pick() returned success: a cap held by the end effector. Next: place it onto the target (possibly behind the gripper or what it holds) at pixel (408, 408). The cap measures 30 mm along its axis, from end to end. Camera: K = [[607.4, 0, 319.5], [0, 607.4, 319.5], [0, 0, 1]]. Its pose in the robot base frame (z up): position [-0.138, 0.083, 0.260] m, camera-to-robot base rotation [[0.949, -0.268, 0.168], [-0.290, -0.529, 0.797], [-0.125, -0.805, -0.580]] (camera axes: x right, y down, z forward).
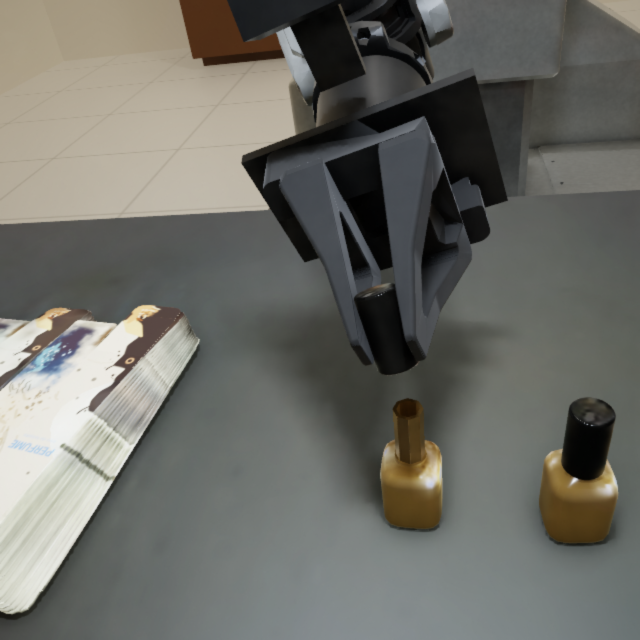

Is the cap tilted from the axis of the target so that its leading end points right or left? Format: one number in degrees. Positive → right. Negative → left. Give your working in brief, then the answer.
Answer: Leading end at x=399, y=366
20 mm back along its center line: x=382, y=315
If it were straight, that would be at x=396, y=321
The difference has a component of 14.0 px left
At about 2.9 px/mm, that's 14.0 / 2.9 = 4.8 mm
Its top leans asin(4.8 / 20) = 14° that way, so its leading end points right
Answer: 14
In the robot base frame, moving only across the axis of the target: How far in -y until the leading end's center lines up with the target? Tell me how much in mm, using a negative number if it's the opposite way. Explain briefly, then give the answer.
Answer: Move right ≈ 2.2 mm, along [0.93, -0.36, 0.00]
Move away from the camera ≈ 3.9 mm, along [0.36, 0.93, 0.00]
y: 2.2 × -0.36 + 3.9 × 0.93 = 2.8 mm
Answer: -2.8
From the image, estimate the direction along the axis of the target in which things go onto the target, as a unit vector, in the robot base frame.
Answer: [0.00, 0.00, -1.00]
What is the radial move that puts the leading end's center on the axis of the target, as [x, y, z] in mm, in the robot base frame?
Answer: [3.5, 2.9, 0.0]
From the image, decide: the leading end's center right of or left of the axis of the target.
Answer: Left
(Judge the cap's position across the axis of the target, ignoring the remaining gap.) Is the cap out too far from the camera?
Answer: No
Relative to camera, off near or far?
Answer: Near
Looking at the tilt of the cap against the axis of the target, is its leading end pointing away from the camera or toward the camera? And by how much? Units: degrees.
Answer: Toward, 20 deg
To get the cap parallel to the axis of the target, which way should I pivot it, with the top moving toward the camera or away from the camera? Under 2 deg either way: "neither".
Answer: Toward
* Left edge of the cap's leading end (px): x=378, y=372
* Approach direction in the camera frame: [0.12, 0.81, 0.58]
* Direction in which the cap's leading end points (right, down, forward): [0.33, 0.92, 0.23]
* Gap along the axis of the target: 25.3 mm
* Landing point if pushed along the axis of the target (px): x=402, y=416
